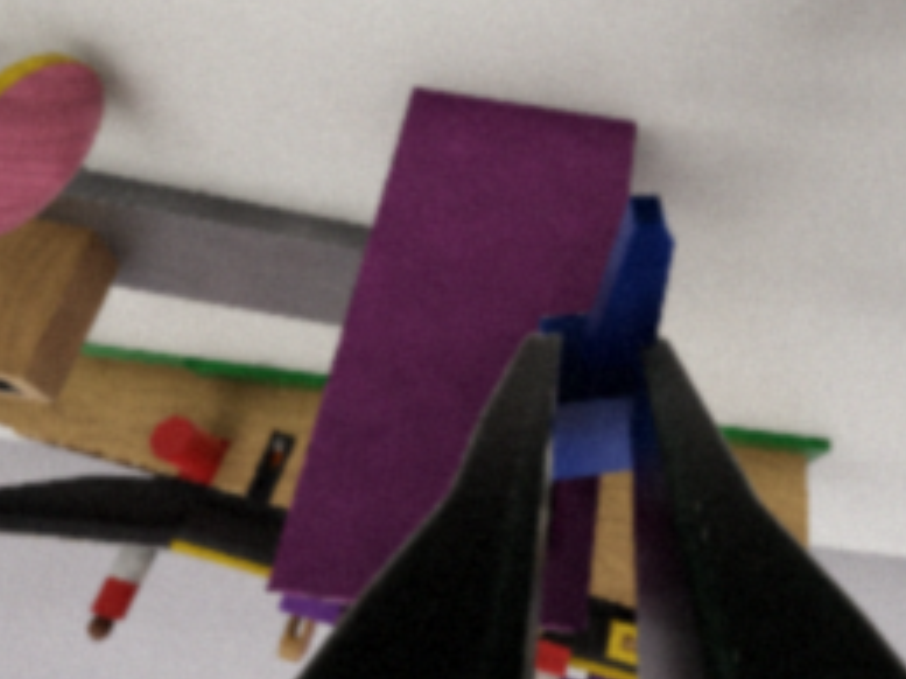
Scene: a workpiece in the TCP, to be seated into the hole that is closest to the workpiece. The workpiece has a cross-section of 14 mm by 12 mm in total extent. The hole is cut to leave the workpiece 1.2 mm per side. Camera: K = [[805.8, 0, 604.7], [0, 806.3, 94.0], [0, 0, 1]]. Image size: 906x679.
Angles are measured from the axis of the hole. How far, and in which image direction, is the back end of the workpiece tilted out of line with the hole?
4.4° to the left

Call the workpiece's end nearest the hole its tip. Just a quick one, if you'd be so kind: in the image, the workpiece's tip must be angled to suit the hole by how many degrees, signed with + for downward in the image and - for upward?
-9.9°

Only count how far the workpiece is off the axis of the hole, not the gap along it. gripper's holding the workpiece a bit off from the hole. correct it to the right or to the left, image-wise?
to the left

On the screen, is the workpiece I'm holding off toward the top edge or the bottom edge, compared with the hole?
top

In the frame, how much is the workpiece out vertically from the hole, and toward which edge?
7 mm, toward the top edge

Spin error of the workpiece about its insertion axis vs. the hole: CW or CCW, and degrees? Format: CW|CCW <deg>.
CCW 13.0

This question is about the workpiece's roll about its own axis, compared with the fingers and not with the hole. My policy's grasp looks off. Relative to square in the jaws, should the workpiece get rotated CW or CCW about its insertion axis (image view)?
CW

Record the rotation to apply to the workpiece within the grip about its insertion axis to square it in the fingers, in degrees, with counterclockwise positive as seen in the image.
-8.9°
